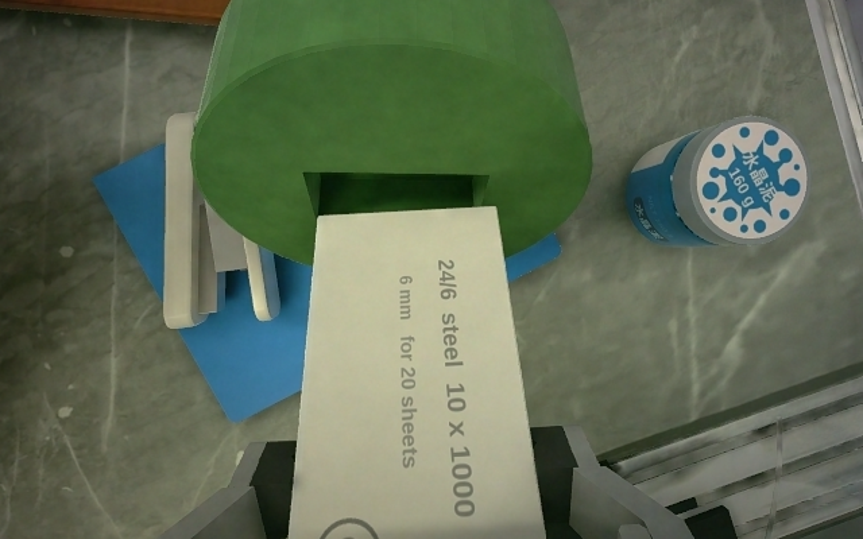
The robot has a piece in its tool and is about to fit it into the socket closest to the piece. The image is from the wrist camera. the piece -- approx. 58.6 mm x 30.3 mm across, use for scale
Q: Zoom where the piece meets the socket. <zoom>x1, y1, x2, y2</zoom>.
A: <zoom>110, 19, 630, 539</zoom>
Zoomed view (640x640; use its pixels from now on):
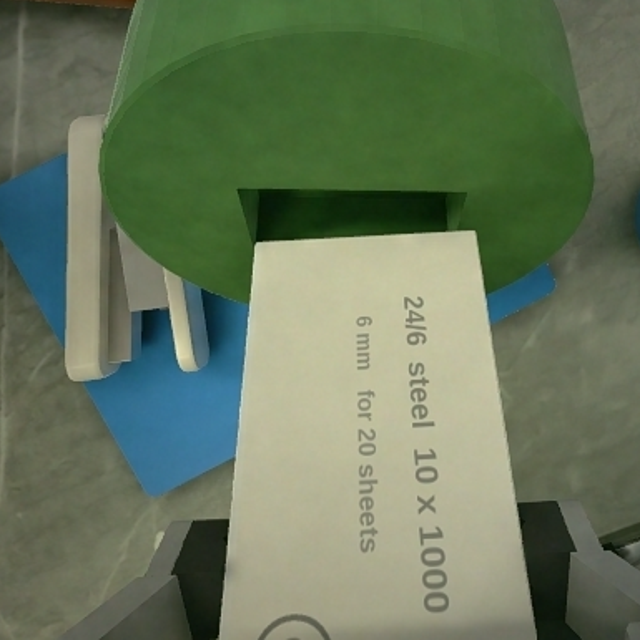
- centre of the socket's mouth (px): [353, 224]
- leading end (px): [369, 268]
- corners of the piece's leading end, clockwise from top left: [254, 241], [475, 229], [467, 291], [277, 301]
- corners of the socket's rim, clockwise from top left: [236, 188], [467, 191], [450, 253], [254, 251]
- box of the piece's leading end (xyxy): [254, 229, 475, 301]
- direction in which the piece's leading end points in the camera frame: [-0.05, -0.85, 0.52]
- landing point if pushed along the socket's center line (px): [368, 236]
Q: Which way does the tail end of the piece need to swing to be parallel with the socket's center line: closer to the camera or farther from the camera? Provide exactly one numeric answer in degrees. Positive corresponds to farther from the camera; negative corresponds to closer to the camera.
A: 6
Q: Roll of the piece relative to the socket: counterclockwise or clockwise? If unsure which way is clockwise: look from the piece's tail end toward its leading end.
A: counterclockwise
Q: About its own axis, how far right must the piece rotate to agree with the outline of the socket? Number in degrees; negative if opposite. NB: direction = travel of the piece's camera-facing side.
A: 5
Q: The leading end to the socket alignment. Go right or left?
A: left
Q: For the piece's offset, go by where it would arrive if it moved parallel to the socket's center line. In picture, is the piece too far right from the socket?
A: Yes
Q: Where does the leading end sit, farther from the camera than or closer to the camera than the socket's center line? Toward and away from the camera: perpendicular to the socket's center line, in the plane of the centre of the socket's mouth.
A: farther
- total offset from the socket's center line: 8 mm
